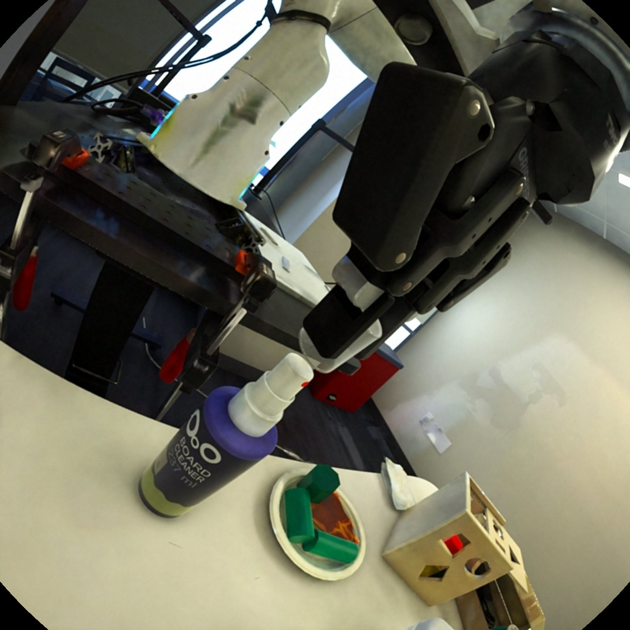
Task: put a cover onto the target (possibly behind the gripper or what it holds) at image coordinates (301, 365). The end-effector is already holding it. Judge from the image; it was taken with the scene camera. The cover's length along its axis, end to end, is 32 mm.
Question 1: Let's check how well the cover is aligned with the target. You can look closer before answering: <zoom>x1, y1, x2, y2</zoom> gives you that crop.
<zoom>260, 290, 360, 390</zoom>
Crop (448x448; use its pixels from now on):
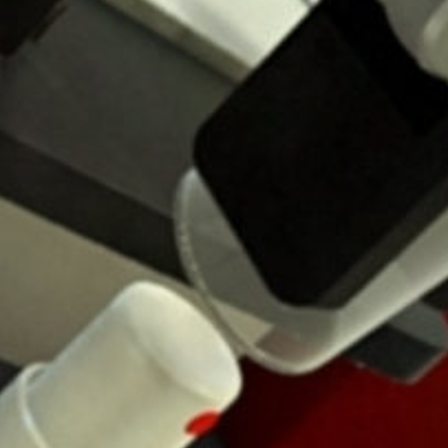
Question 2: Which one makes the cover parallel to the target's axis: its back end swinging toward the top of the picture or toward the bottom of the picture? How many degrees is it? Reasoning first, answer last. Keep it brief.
Leading end at [258, 264]
10 mm back along its center line: [328, 224]
If it were straight, that would be at [321, 202]
The difference has a component of 20.1 px toward the bottom of the picture
At about 9.42 px/mm, that's 20.1 / 9.42 = 2.1 mm
Its back end leans asin(2.1 / 10) = 12° that way, so its leading end points toward the top of the picture
So: Up, 12°
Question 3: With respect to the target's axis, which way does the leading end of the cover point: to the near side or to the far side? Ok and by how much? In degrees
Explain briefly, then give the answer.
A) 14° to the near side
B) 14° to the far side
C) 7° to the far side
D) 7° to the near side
If it were straight, the cover would be seen about 71° from end-on
It's seen about 57° from end-on
Its back end leans 71 - 57 = 14° to the near side, so its leading end points to the far side
So: B
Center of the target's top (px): [186, 337]
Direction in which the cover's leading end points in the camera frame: [-0.73, 0.48, 0.49]
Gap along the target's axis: 13.1 mm
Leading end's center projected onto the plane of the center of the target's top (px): [180, 340]
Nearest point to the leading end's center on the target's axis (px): [264, 262]
